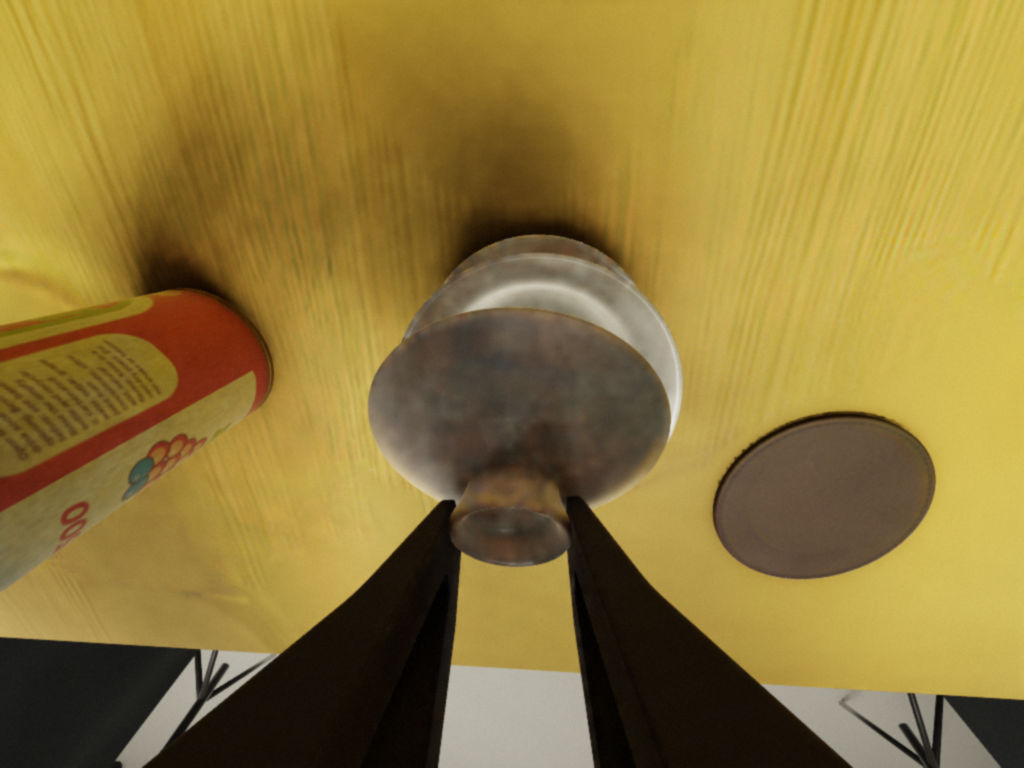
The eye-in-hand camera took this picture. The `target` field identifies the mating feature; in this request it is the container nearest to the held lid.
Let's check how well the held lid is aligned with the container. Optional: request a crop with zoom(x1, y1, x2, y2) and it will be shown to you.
zoom(290, 110, 820, 640)
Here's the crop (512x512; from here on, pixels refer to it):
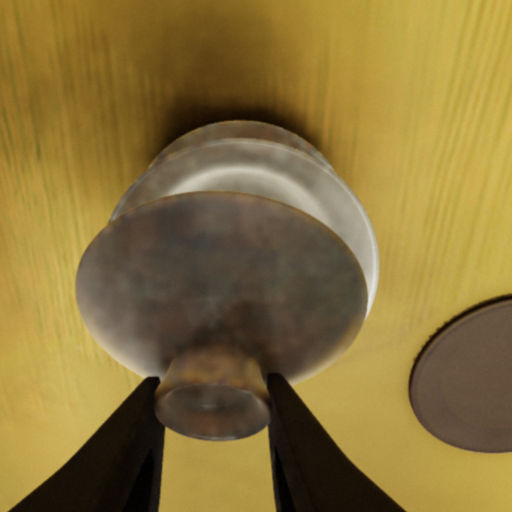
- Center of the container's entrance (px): (237,282)
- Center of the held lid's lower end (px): (219,312)
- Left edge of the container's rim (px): (109,271)
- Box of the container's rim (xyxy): [112, 149, 371, 384]
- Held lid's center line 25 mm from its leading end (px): (213,398)
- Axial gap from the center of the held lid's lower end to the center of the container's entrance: 22.3 mm
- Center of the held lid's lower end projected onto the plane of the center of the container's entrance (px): (223,276)
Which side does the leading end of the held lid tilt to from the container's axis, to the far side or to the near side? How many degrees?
Near side, 17 degrees
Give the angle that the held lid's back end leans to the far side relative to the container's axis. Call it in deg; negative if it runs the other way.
+17
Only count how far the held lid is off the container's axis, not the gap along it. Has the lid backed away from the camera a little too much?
No
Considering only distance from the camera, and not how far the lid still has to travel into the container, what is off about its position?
It is too close to the camera
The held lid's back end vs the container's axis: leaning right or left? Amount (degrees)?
Right, 1 degree
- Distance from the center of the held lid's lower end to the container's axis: 4.8 mm
